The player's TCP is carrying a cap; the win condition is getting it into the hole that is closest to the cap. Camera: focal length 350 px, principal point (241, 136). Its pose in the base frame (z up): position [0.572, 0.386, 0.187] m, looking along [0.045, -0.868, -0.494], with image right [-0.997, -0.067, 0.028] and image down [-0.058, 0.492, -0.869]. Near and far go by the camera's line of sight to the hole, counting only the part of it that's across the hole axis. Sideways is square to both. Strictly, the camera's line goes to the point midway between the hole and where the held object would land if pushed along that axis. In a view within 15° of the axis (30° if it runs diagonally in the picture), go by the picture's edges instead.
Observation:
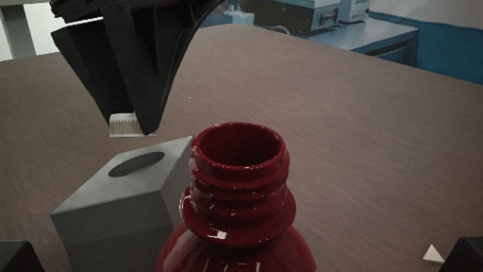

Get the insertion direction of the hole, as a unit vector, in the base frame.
[-0.31, 0.19, -0.93]
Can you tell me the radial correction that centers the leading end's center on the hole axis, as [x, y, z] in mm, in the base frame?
[-6.8, 23.1, 7.0]
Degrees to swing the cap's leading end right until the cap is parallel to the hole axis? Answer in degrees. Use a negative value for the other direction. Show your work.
Leading end at (133, 137)
10 mm back along its center line: (133, 122)
If it were straight, that would be at (128, 123)
The difference has a component of 5.0 px right
At about 1.53 px/mm, that's 5.0 / 1.53 = 3.3 mm
Its back end leans asin(3.3 / 10) = 19° that way, so its leading end points left
=> 19
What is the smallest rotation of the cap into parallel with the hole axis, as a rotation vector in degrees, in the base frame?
[-17, 11, 8]
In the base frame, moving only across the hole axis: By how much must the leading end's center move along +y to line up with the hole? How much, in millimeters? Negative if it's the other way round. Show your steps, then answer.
Move right ≈ -3.9 mm, along [-0.86, -0.48, 0.18]
Move farther from the camera ≈ -24.8 mm, along [0.41, -0.86, -0.31]
y: -3.9 × -0.48 + -24.8 × -0.86 = 23.2 mm
=> 23.2
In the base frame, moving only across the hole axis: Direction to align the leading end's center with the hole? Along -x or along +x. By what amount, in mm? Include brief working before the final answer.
Move right ≈ -3.9 mm, along [-0.86, -0.48, 0.18]
Move farther from the camera ≈ -24.8 mm, along [0.41, -0.86, -0.31]
x: -3.9 × -0.86 + -24.8 × 0.41 = -6.8 mm
=> -x, 6.8 mm
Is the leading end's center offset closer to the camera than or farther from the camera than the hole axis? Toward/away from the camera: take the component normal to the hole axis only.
Farther
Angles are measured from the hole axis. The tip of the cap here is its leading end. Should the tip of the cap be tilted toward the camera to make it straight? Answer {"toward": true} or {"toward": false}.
{"toward": false}
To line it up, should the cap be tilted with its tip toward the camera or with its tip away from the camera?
Tilt it 12° with its tip away from the camera.
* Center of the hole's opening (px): (136, 163)
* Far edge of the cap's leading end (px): (131, 137)
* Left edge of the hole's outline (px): (108, 174)
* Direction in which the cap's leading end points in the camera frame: [0.02, 1.00, -0.01]
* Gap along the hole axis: 11.7 mm
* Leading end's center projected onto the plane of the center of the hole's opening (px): (139, 152)
